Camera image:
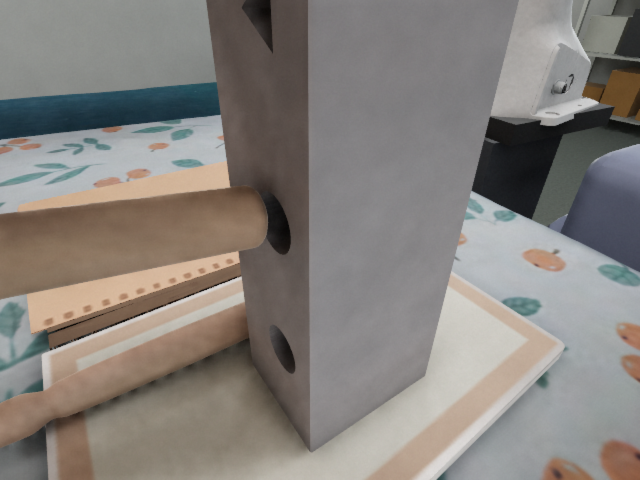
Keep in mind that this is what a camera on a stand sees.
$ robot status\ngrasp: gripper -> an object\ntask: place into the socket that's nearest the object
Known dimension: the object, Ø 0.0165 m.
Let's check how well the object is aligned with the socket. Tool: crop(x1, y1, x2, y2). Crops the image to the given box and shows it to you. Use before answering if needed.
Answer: crop(0, 80, 380, 460)
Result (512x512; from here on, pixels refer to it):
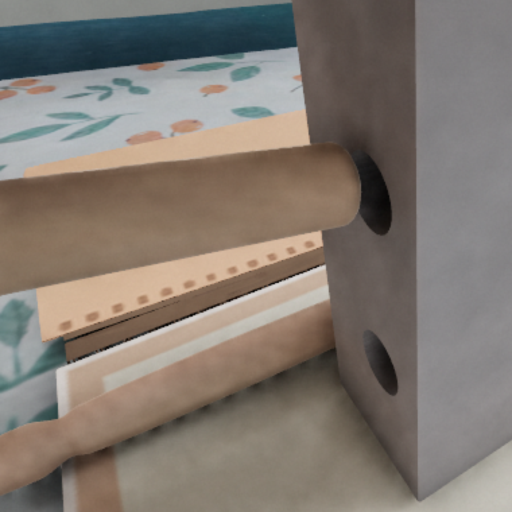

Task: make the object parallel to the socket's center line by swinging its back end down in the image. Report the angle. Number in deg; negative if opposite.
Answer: 7.0

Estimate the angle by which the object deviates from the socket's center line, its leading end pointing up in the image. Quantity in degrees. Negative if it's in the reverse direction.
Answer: -7.0

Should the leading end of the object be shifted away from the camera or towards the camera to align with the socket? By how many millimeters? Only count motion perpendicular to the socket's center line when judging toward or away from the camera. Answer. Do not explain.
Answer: towards, 0.9 mm

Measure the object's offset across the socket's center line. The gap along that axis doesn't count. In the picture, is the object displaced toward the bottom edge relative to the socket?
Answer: No

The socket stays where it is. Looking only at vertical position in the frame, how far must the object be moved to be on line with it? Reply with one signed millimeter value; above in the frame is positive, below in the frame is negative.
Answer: -3.1 mm
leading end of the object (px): (354, 181)
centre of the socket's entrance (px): (369, 193)
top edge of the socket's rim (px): (355, 150)
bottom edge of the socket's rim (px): (382, 235)
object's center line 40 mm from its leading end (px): (122, 218)
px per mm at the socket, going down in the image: 5.1
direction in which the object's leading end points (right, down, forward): [0.86, -0.18, 0.48]
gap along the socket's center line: 1.7 mm
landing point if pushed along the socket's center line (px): (362, 179)
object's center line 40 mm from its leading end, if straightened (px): (131, 247)
